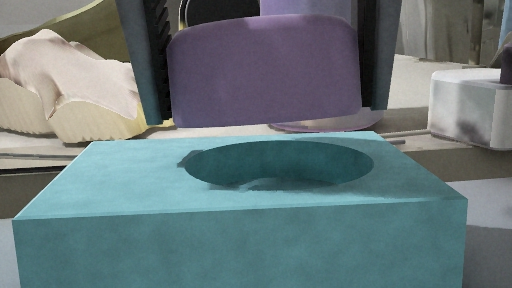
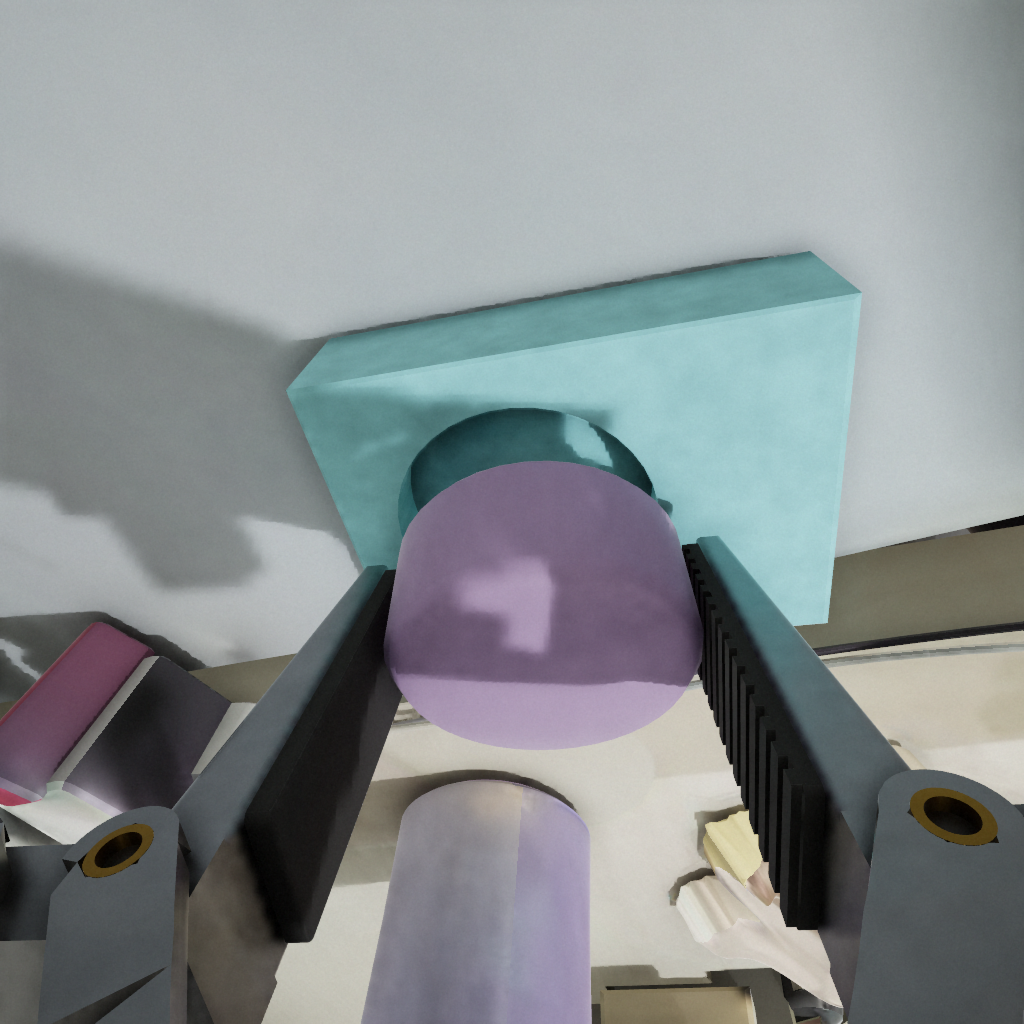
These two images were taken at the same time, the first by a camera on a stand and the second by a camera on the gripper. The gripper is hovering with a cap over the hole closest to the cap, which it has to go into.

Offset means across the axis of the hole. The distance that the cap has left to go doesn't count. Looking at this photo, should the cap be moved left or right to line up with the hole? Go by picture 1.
It should be moved right.
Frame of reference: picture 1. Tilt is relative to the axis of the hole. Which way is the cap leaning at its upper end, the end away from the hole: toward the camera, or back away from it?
Back away from it
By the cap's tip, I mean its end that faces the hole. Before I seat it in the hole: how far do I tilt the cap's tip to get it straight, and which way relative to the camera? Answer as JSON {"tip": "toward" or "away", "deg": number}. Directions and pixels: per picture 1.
{"tip": "away", "deg": 8}
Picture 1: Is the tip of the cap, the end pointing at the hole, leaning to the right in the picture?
Yes
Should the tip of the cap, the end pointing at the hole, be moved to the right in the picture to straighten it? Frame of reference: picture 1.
No
